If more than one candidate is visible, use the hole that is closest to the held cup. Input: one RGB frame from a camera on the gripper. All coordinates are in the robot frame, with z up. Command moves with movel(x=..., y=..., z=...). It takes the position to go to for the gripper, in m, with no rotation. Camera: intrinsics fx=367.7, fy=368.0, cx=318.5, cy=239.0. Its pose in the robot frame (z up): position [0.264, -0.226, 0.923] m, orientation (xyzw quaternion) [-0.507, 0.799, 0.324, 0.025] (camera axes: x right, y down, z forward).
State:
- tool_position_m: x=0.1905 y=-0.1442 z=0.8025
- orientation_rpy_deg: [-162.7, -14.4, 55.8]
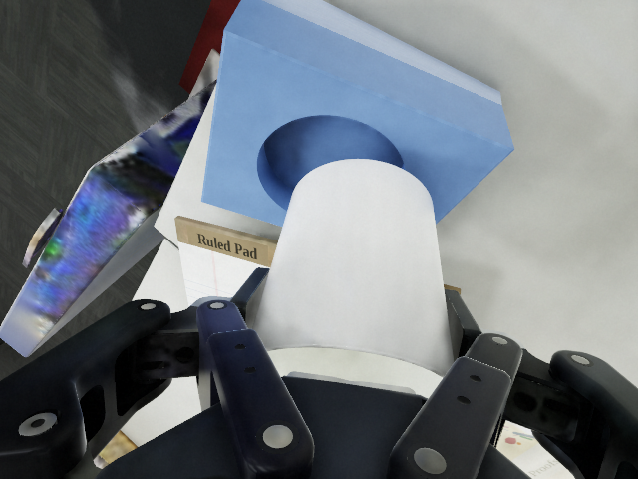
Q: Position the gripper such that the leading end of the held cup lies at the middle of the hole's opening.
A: movel(x=0.2100, y=-0.1371, z=0.8003)
